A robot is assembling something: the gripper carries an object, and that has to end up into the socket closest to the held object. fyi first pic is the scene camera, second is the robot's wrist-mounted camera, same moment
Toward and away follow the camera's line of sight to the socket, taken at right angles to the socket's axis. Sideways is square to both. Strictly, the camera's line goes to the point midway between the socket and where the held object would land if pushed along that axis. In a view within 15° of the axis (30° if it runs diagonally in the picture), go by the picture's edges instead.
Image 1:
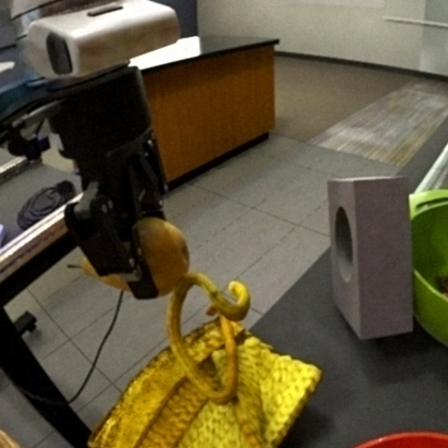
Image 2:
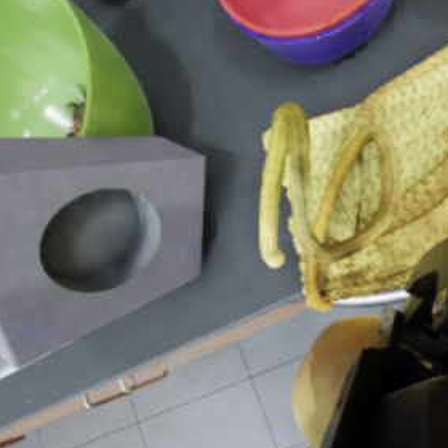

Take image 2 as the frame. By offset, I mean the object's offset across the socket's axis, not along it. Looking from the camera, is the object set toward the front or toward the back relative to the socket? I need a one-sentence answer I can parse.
It is set toward the front.
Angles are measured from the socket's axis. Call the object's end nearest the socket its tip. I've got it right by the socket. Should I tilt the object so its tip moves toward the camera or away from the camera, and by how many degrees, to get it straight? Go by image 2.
Tip away from the camera, 8°
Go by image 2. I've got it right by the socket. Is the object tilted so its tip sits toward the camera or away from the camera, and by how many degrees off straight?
Tip toward the camera, 8°
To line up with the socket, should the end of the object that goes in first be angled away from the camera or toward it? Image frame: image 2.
away
